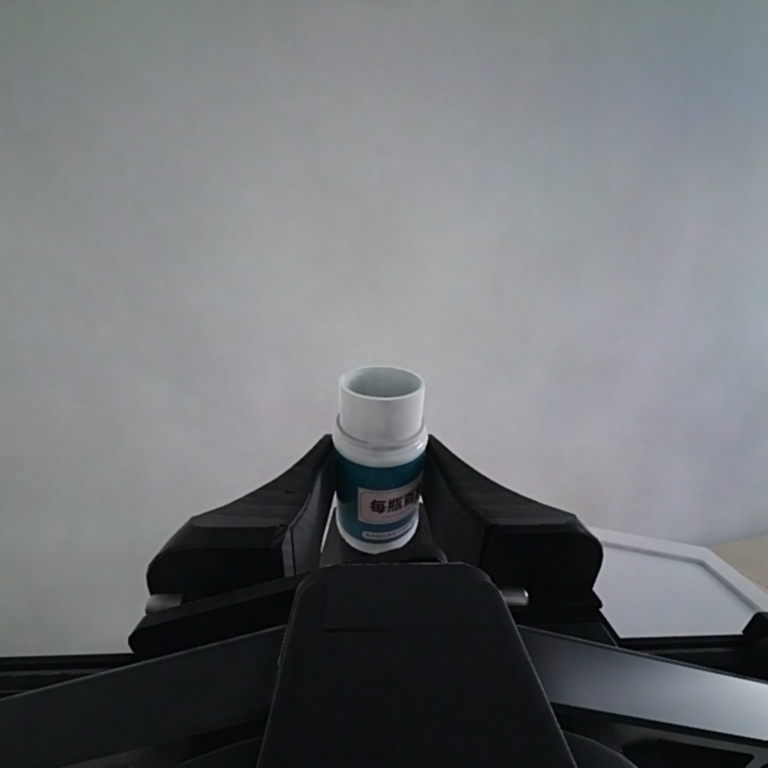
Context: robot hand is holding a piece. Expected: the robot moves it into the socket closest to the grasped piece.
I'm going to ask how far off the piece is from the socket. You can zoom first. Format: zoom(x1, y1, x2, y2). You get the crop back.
zoom(200, 350, 500, 650)
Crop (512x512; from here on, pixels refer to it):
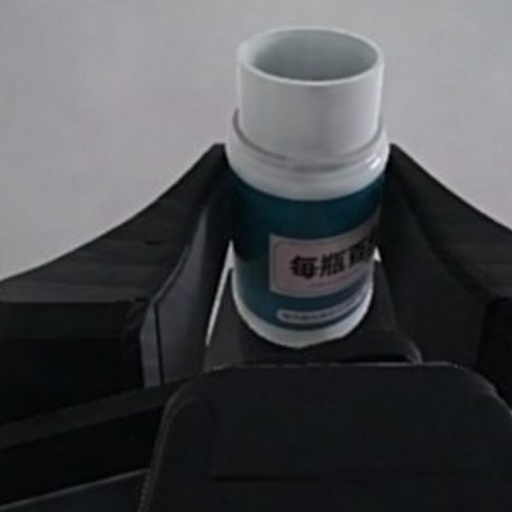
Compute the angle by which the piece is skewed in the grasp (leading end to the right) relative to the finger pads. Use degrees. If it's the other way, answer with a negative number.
0
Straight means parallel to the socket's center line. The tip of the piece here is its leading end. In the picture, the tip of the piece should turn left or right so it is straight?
right
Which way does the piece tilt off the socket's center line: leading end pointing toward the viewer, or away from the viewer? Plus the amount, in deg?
toward, 6°
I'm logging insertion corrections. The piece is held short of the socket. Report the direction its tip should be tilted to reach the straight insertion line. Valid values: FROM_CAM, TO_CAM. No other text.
FROM_CAM
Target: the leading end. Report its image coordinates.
(302, 284)
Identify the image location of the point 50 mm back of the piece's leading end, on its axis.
(308, 126)
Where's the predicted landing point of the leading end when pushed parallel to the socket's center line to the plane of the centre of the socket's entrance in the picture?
(308, 324)
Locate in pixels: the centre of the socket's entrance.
(309, 323)
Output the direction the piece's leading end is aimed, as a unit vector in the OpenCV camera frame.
[-0.04, 0.92, 0.40]
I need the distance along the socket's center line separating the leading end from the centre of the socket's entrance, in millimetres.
18.8 mm
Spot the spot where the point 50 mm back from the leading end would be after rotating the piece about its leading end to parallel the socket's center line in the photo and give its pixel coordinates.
(280, 143)
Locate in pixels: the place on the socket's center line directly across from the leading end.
(303, 284)
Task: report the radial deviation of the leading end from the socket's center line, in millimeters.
0.4 mm
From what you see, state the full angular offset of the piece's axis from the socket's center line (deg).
10°
